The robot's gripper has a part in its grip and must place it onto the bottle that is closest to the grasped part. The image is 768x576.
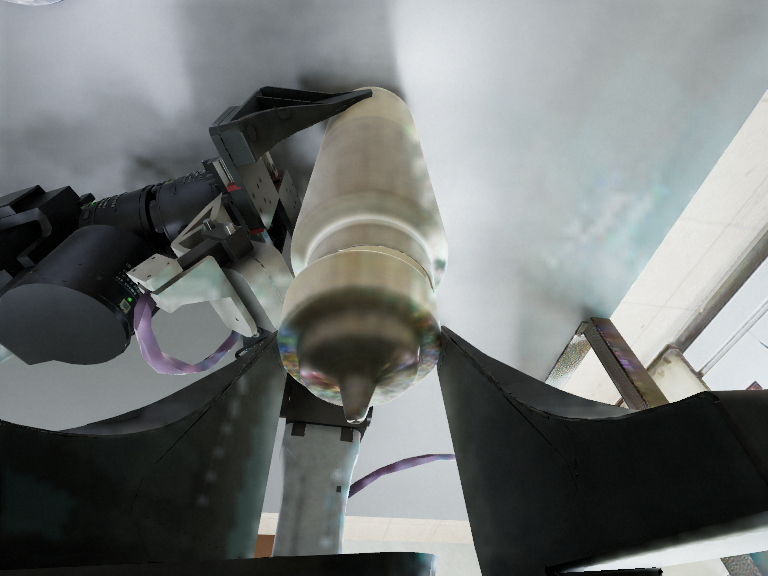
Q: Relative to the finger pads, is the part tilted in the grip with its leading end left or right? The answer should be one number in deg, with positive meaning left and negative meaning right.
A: 0
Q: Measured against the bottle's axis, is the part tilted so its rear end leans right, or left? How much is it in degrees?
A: Right, 1°
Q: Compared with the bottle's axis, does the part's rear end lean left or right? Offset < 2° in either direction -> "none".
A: none
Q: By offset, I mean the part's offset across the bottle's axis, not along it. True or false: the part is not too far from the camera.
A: False
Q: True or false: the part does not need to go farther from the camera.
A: True
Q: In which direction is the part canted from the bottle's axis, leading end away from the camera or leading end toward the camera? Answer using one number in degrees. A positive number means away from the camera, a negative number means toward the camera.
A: 0
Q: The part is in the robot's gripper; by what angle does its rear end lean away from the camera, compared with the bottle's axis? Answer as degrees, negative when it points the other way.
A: 0
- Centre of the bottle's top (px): (369,299)
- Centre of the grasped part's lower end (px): (360,312)
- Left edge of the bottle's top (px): (302,297)
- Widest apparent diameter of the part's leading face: 152 px
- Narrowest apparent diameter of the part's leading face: 112 px
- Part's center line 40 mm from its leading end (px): (360,398)
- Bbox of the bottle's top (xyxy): [303, 242, 435, 345]
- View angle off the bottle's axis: 40°
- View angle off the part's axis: 42°
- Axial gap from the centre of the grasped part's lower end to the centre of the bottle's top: 4.7 mm
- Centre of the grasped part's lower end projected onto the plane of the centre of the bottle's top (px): (361,304)
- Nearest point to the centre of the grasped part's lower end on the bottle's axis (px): (369,307)
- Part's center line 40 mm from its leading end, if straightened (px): (357,398)
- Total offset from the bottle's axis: 4.2 mm
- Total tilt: 1°
